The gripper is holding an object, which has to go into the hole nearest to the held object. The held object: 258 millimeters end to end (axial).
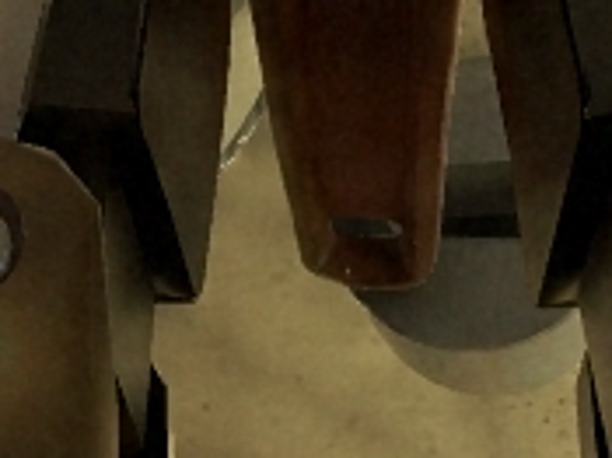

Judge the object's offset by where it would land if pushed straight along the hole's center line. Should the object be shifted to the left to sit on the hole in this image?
No

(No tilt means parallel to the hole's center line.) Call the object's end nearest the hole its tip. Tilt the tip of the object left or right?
Right

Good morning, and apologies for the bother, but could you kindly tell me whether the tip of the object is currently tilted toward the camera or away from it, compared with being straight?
Away

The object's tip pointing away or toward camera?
away

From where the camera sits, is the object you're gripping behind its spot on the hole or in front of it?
In front

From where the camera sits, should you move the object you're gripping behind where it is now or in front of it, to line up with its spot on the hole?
Behind
